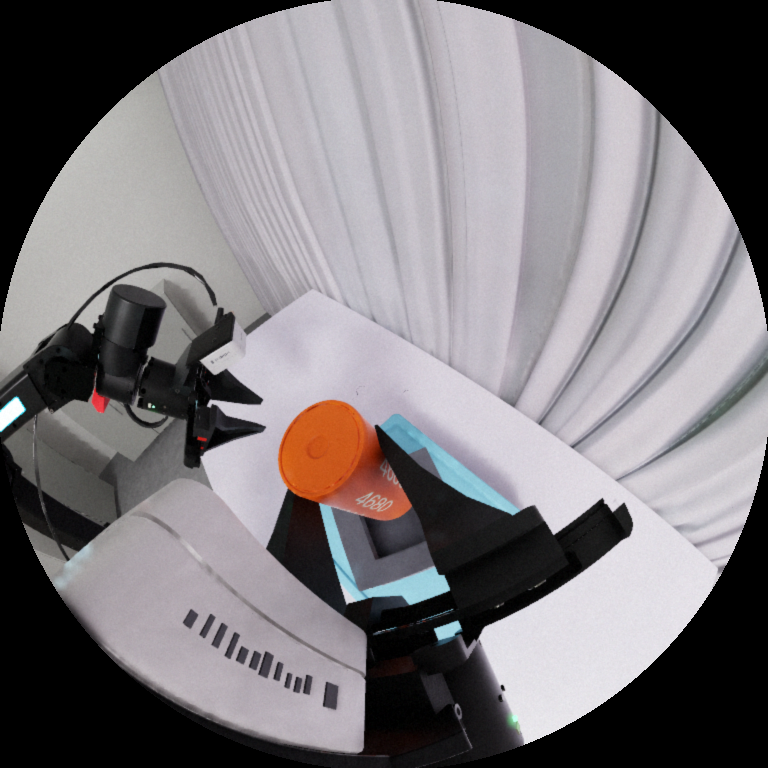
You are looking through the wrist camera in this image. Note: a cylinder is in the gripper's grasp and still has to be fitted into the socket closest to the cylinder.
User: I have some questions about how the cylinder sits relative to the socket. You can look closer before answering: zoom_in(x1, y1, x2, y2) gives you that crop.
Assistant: zoom_in(290, 350, 500, 560)
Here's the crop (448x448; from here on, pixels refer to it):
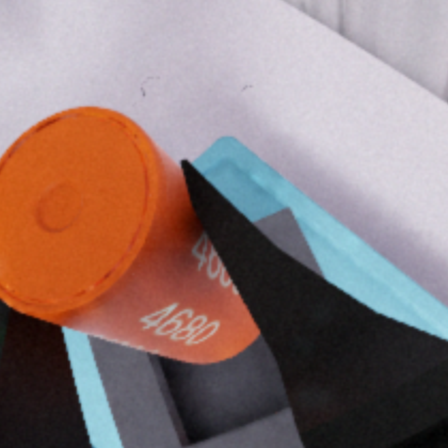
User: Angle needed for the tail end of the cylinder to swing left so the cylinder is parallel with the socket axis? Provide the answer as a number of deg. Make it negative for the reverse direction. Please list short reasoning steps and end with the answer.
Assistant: Leading end at (205, 292)
50 mm back along its center line: (129, 248)
If it were straight, that would be at (169, 241)
The difference has a component of 41.0 px left
At about 4.01 px/mm, that's 41.0 / 4.01 = 10.2 mm
Its tail end leans asin(10.2 / 50) = 12° that way, so its leading end points right
=> -12
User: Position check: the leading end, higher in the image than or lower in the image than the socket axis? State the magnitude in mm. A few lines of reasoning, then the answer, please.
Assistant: Leading end at (205, 292), socket at (223, 359)
Gap along the axis ≈ 27.2 mm
Pushed straight in, it lands at (218, 310)
Its miss has a component of 49.0 px up in the image
Scale that way ≈ 2.68 px/mm
Offset = 49.0 / 2.68 = 18.3 mm
=> higher, 18.3 mm
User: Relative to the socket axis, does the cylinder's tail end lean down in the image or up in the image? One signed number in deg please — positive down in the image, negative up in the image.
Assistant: 1
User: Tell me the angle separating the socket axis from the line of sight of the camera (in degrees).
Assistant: 11°
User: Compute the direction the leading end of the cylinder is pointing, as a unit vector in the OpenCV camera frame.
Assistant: [0.38, 0.54, 0.76]
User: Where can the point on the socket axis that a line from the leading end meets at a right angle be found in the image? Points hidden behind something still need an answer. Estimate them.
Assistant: (210, 348)
